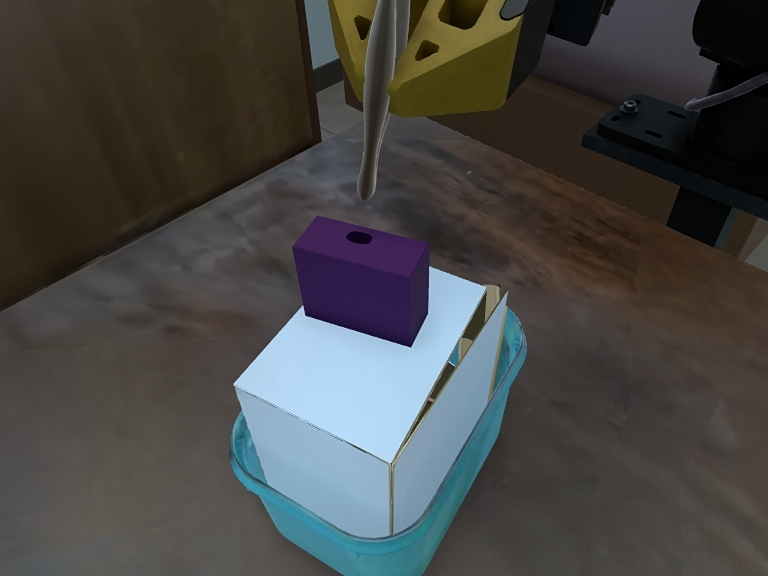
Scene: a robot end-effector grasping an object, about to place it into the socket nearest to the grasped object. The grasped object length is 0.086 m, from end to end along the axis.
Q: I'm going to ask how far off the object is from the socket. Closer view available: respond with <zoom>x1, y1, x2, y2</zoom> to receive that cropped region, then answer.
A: <zoom>300, 110, 470, 280</zoom>
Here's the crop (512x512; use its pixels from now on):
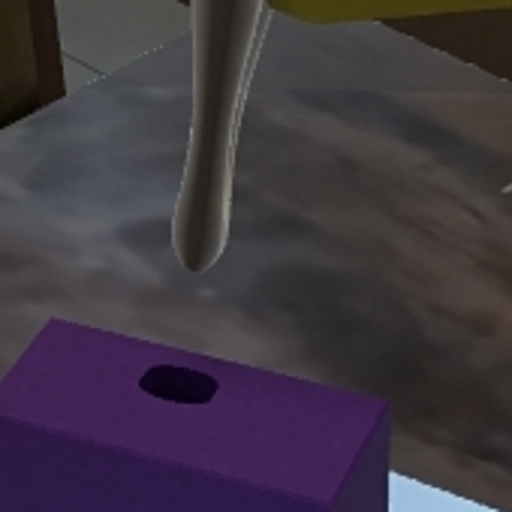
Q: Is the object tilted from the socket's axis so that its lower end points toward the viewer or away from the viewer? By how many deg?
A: away, 5°
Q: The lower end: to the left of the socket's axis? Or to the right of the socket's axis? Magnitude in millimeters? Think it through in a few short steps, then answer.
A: Lower end at (194, 264), socket at (178, 384)
Gap along the axis ≈ 17.2 mm
Pushed straight in, it lands at (203, 380)
Its miss has a component of 24.8 px to the right
Scale that way ≈ 8.34 px/mm
Offset = 24.8 / 8.34 = 3.0 mm
=> right, 3.0 mm
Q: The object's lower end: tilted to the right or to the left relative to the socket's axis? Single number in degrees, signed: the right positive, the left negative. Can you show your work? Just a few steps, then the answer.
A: Lower end at (194, 264)
30 mm back along its center line: (228, 38)
If it were straight, that would be at (177, 25)
The difference has a component of 50.1 px to the right
At about 9.87 px/mm, that's 50.1 / 9.87 = 5.1 mm
Its upper end leans asin(5.1 / 30) = 10° that way, so its lower end points to the left
=> -10
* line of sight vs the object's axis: 50°
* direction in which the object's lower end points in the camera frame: [-0.14, 0.65, 0.75]
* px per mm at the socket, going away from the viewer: 5.4
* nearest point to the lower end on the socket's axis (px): (168, 268)
